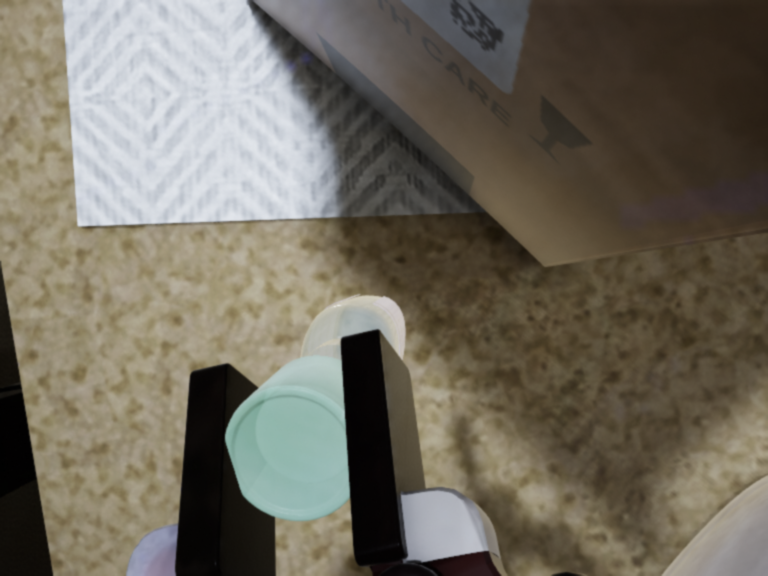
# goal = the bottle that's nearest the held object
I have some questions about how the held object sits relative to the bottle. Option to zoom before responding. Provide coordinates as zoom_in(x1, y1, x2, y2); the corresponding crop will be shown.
zoom_in(210, 320, 410, 520)
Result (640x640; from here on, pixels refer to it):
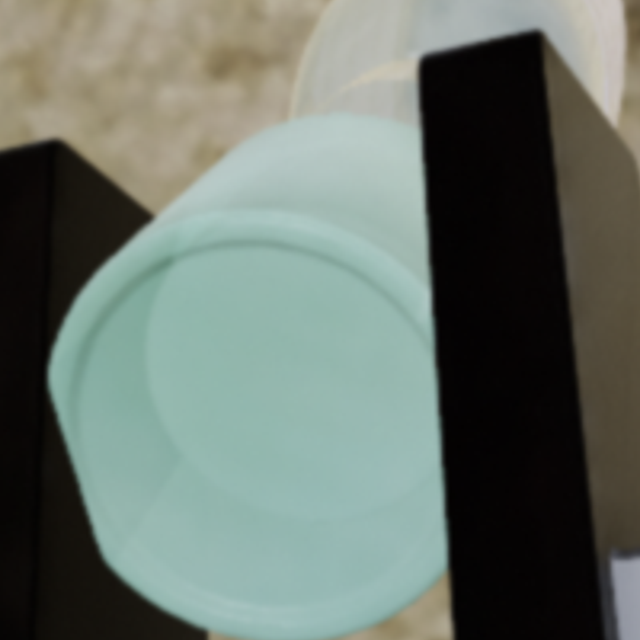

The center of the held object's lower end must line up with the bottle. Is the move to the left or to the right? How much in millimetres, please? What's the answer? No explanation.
Left, 1.0 mm

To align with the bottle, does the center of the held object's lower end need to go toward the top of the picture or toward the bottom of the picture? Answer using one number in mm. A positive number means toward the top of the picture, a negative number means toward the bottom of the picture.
1.4

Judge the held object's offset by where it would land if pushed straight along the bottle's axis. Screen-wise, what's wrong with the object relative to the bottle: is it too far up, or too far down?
It's too far down on the screen.

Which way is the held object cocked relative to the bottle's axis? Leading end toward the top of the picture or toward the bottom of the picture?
Up

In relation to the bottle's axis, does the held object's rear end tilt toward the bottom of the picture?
Yes

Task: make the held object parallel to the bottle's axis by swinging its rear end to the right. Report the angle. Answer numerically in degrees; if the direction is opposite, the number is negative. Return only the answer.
3.4

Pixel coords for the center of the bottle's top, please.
[396, 202]

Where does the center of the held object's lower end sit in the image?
[353, 294]

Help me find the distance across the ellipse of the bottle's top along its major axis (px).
250 px

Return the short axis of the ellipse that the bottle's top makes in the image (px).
242 px

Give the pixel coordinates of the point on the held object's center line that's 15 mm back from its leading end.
[289, 392]

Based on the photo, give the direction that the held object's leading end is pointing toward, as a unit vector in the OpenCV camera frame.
[0.13, -0.16, 0.98]

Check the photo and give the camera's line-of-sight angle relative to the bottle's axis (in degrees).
14.6°

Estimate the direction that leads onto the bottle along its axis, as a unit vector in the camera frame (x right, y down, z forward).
[0.07, -0.03, 1.00]

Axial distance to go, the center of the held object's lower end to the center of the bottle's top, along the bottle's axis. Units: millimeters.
Hard to tell from nearly end-on: about 11 to 26 mm. A side view would settle it.

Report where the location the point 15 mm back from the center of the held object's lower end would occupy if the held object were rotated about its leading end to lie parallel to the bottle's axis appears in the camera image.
[304, 360]

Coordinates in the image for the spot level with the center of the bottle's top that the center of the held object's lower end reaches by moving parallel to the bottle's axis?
[408, 220]
